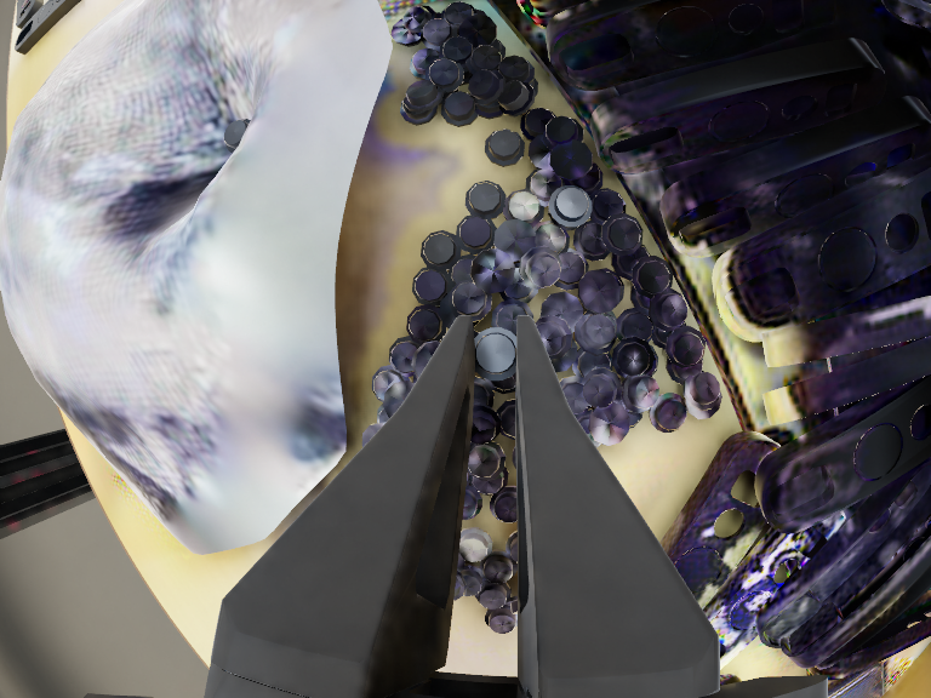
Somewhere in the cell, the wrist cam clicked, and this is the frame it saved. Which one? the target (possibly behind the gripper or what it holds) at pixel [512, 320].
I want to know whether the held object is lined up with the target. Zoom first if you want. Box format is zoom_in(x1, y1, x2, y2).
zoom_in(420, 290, 580, 450)
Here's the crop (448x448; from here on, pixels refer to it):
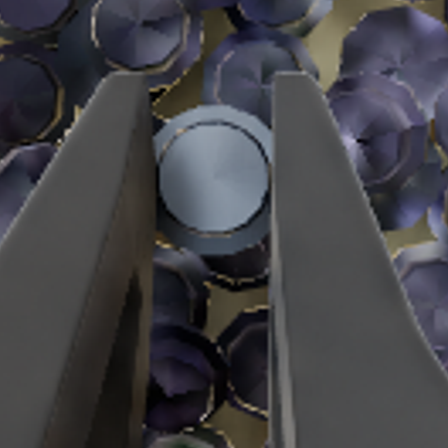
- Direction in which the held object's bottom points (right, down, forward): [0.10, 0.07, 0.99]
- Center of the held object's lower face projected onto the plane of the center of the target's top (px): [222, 166]
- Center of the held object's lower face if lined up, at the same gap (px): [261, 84]
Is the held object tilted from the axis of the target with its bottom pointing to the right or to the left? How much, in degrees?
0 deg
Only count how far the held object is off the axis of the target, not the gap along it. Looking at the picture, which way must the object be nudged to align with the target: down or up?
Up
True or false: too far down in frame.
True
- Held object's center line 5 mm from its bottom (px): [213, 178]
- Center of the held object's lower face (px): [215, 181]
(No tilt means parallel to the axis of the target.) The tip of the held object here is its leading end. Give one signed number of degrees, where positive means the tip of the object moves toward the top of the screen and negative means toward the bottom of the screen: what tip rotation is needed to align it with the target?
7
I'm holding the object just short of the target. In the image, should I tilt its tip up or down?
Up
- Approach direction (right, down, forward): [0.10, -0.06, 0.99]
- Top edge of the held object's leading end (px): [215, 106]
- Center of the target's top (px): [260, 85]
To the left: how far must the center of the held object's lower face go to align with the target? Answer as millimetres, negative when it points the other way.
-4
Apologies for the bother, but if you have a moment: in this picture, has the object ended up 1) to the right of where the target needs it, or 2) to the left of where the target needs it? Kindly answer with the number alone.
2
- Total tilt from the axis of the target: 7 deg
